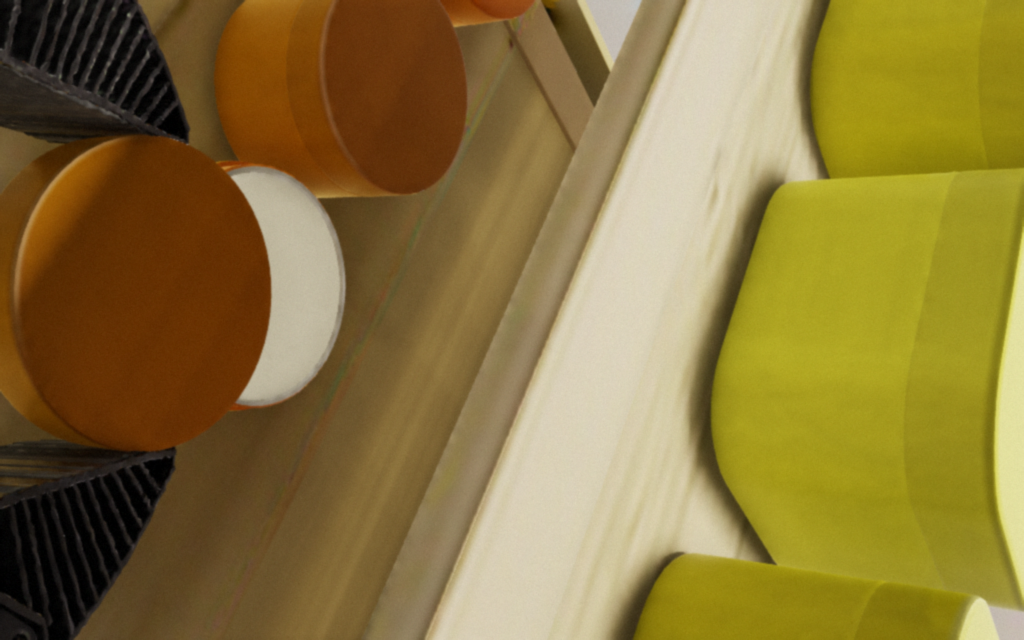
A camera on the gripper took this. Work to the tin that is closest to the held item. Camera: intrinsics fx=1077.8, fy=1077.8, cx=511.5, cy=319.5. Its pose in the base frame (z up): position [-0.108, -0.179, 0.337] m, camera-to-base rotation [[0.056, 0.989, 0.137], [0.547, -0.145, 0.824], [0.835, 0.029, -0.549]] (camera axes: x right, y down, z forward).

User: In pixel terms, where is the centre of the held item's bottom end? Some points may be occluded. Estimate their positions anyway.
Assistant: (115, 292)
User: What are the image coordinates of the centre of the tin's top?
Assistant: (264, 286)
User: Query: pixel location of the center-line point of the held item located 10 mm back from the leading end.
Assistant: (155, 293)
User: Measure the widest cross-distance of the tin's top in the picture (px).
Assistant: 245
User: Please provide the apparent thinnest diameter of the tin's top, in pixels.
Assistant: 181
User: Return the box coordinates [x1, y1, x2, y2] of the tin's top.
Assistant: [165, 163, 346, 408]
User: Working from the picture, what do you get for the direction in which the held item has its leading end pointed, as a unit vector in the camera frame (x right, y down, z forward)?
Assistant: [-0.85, -0.03, 0.53]
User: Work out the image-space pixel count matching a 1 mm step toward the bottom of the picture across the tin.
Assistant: 4.9
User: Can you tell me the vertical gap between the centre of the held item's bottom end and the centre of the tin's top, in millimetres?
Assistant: 7
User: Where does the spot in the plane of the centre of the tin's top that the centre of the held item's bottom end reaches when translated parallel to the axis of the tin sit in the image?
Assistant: (88, 292)
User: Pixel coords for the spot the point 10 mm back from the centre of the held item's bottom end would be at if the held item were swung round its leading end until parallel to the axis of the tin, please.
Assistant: (154, 293)
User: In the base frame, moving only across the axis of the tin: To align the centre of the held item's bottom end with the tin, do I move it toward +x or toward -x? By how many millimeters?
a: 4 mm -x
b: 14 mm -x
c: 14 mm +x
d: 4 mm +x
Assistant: d
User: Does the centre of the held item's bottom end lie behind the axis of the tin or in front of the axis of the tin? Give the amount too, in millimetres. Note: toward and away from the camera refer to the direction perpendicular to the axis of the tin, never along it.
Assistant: 41 mm in front
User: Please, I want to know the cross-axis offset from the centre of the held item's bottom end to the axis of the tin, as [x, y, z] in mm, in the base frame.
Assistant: [4.0, 40.9, 0.0]
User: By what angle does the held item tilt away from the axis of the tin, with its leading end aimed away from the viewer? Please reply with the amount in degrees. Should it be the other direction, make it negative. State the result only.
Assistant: -1
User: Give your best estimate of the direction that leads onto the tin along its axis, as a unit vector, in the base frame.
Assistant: [0.00, 0.00, -1.00]
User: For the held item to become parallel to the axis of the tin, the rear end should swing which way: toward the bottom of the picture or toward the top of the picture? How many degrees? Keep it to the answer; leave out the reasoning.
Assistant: 0°
